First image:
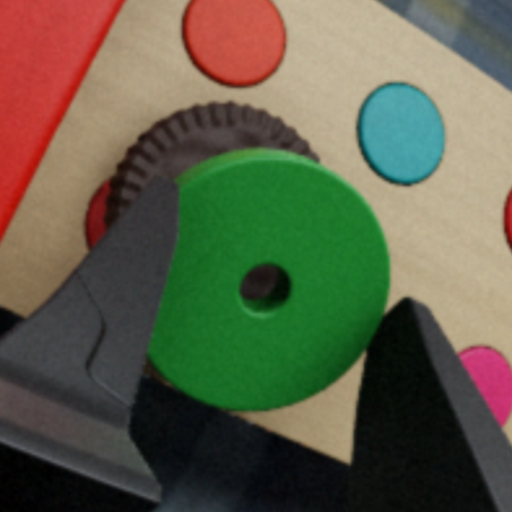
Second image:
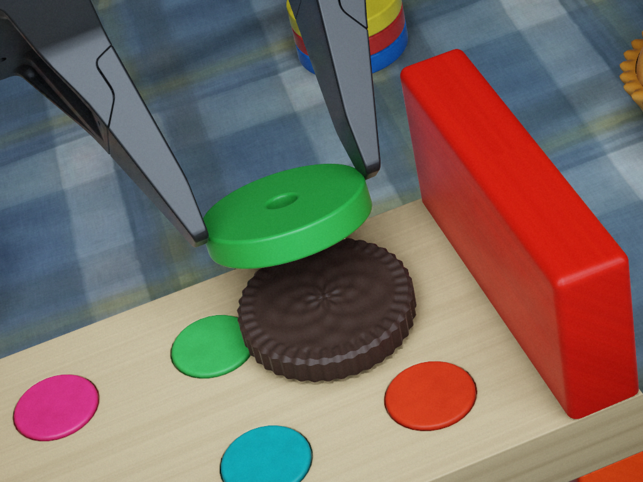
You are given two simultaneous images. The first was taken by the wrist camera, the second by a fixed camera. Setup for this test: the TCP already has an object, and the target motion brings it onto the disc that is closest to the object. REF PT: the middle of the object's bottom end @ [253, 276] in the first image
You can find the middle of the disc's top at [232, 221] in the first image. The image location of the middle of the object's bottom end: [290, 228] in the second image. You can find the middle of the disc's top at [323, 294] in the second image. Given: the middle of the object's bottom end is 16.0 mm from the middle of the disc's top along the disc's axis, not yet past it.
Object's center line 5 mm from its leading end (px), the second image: [284, 210]
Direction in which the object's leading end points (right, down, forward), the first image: [-0.14, -0.21, 0.97]
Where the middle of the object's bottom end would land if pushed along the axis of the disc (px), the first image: [220, 275]
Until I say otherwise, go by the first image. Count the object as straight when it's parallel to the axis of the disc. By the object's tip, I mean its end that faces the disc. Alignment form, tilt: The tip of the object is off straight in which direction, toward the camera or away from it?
The tip is off straight by 9° away from the camera.
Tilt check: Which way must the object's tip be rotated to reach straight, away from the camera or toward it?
The tip must be rotated 9° toward the camera.
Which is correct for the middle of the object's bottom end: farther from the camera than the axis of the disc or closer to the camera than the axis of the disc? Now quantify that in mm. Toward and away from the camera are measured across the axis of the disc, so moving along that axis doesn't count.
3 mm closer
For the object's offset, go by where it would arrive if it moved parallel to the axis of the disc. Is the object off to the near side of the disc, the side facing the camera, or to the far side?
near
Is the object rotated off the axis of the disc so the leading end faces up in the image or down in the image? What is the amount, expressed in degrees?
16° up
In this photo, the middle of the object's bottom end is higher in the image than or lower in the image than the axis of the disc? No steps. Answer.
Lower
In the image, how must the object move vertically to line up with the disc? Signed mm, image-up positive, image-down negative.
+10 mm
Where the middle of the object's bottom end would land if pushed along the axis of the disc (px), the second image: [302, 274]
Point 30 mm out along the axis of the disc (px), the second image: [300, 205]
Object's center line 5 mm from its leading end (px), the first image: [260, 285]
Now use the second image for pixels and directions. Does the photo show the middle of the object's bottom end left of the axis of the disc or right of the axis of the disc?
Left
